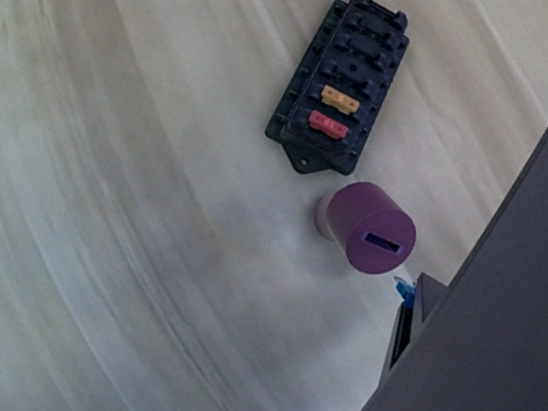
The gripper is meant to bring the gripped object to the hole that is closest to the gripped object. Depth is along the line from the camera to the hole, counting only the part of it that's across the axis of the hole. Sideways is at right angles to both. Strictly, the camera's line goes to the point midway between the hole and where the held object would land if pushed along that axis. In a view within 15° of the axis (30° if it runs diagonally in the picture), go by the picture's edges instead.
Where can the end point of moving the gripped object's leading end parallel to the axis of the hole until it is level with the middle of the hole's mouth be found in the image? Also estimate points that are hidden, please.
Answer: (377, 243)
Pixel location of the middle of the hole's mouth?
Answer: (382, 243)
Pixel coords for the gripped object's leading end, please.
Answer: (407, 280)
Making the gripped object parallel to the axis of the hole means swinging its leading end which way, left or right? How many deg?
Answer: 0.5° left
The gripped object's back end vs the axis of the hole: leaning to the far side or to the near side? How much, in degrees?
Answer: 2.9° to the near side
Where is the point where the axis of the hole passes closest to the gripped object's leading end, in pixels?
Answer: (412, 279)
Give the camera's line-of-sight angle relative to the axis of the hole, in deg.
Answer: 38.5
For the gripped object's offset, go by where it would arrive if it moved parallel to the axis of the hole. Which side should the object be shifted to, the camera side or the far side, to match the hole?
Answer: The far side, 1.6 mm.
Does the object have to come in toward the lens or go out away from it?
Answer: out
